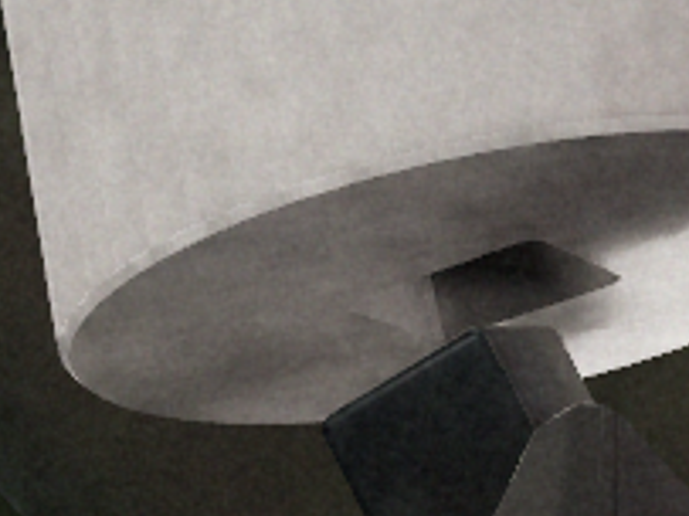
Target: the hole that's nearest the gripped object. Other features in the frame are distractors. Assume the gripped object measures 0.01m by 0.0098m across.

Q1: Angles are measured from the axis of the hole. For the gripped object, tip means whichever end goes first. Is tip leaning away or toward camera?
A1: toward

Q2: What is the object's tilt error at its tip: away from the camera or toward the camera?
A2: The tip is off by 4.9° toward the camera.

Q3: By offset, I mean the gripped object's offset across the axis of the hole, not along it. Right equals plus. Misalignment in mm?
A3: -3 mm

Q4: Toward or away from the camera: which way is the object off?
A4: Toward the camera

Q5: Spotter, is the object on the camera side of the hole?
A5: Yes

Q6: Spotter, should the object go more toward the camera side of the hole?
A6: No

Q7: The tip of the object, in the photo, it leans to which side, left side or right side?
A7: left
